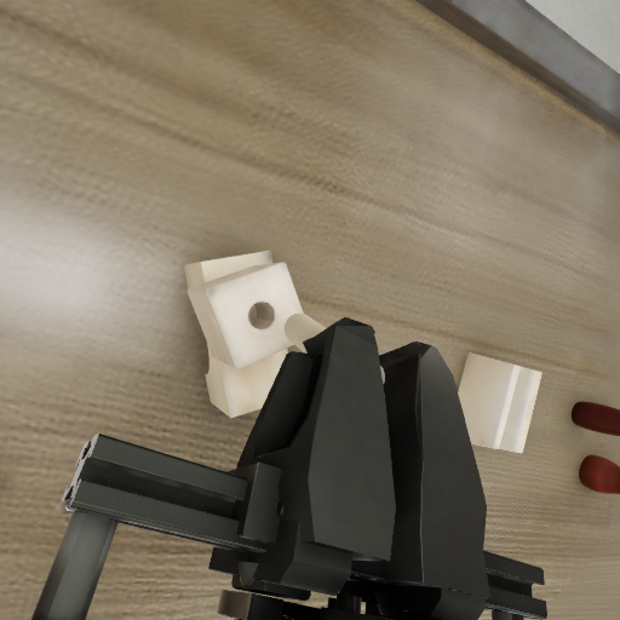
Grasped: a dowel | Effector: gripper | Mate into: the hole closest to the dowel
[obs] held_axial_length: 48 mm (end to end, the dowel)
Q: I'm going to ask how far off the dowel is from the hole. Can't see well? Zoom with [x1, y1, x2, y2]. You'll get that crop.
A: [230, 250, 360, 380]
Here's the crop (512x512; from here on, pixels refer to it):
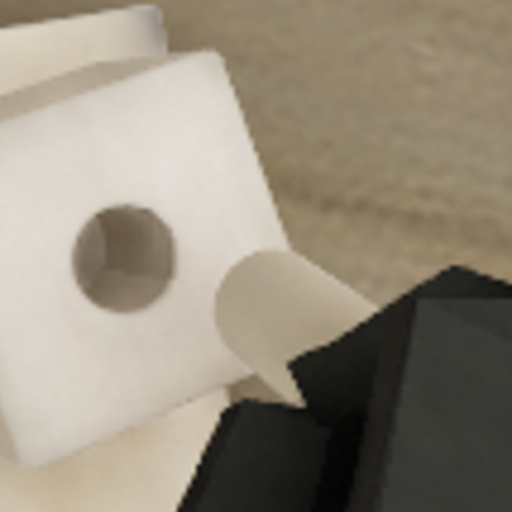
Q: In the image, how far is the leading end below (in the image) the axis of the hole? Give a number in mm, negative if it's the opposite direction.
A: 2
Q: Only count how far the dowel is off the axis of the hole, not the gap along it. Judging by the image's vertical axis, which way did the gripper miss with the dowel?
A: Down
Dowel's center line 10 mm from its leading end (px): (311, 338)
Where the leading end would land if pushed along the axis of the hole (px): (171, 287)
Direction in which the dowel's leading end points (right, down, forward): [-0.34, -0.22, 0.91]
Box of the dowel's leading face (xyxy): [211, 247, 323, 361]
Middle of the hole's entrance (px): (126, 259)
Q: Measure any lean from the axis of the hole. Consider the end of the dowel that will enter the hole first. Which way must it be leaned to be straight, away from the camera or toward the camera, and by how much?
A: Toward the camera, 4°
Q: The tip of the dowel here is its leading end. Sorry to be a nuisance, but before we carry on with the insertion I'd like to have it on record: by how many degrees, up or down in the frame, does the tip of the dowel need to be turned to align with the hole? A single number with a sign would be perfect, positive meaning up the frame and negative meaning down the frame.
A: -11°
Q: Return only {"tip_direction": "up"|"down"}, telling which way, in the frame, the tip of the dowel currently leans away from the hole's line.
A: {"tip_direction": "up"}
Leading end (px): (268, 304)
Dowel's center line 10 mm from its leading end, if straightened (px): (325, 314)
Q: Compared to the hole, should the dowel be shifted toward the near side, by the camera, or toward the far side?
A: Toward the near side, 5 mm.
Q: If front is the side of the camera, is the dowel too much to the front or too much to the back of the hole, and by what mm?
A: Too much to the back, 5 mm.
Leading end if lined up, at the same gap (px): (219, 273)
